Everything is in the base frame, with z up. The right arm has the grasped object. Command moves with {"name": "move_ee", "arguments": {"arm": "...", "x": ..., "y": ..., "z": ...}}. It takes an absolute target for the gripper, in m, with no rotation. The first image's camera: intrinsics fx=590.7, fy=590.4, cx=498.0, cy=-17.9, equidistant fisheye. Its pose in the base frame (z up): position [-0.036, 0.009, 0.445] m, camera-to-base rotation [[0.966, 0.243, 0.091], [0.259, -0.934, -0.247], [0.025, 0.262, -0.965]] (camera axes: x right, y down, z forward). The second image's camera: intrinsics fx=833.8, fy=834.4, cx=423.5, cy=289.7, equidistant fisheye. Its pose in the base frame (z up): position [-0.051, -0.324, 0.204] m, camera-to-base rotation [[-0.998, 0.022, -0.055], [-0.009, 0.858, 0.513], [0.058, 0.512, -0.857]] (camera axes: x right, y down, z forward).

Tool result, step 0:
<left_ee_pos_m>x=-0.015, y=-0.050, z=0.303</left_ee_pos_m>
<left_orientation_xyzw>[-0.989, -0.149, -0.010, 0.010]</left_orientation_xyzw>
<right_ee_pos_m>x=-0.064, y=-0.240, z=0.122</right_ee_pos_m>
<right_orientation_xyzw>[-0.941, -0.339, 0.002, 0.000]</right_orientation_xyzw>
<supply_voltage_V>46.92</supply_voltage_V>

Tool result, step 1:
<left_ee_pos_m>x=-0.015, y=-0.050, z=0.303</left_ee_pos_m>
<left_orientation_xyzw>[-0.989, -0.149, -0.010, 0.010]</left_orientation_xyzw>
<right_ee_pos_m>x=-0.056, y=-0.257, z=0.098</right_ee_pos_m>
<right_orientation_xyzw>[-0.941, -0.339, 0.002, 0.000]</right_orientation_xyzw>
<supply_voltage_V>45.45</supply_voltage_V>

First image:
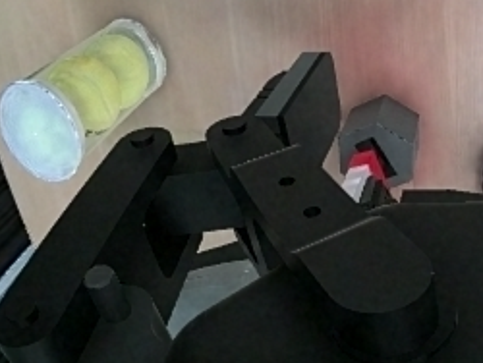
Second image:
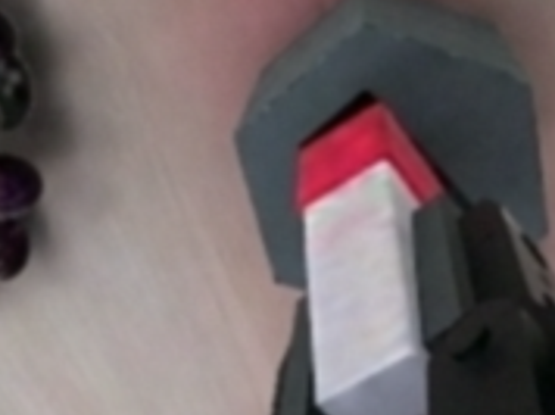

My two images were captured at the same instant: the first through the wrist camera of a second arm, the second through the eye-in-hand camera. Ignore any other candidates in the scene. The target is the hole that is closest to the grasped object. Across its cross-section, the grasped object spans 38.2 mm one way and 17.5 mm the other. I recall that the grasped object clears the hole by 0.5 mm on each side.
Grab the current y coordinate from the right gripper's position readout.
-0.257 m
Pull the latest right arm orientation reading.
[-0.941, -0.339, 0.002, 0.000]
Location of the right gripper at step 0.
x=-0.064, y=-0.240, z=0.122
